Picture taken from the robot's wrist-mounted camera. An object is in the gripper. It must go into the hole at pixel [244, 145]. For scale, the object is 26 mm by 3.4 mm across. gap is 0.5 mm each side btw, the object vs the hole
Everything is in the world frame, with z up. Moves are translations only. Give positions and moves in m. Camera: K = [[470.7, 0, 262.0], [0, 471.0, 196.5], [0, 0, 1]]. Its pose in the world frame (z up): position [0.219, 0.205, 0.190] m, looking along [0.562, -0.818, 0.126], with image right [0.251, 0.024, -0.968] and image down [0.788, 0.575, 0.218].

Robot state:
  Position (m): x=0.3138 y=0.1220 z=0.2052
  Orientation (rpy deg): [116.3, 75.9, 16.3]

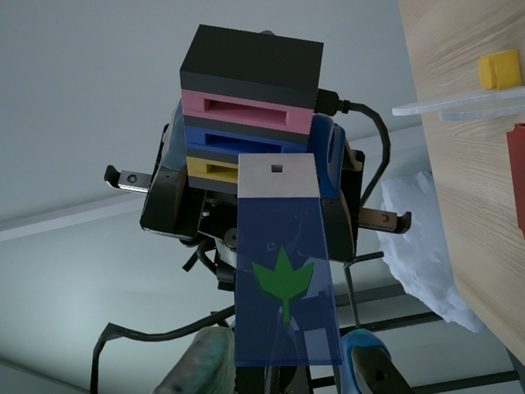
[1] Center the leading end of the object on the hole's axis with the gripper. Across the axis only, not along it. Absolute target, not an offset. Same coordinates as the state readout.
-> x=0.3111 y=0.1196 z=0.2168
